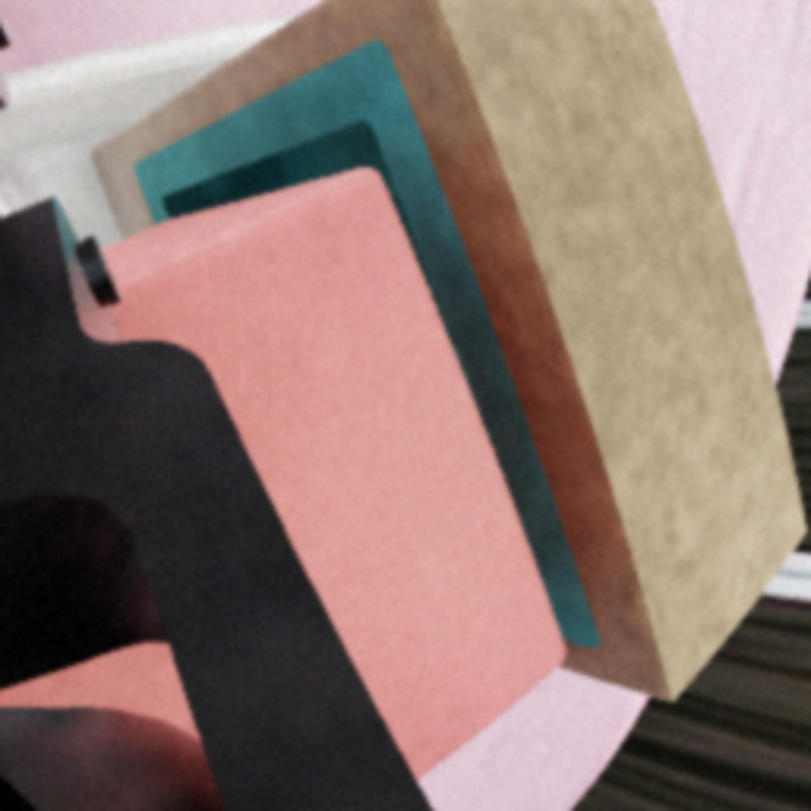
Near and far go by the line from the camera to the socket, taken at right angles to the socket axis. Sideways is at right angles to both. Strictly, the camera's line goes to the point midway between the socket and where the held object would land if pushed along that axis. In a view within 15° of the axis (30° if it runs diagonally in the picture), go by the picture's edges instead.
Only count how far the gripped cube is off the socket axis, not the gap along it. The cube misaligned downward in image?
Yes
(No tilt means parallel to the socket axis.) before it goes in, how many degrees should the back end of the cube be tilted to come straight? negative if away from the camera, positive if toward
+4°
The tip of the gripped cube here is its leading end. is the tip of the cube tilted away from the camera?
no
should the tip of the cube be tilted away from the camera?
yes
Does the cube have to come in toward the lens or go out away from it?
out
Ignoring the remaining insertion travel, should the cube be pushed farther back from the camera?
Yes.
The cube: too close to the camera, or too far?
Too close
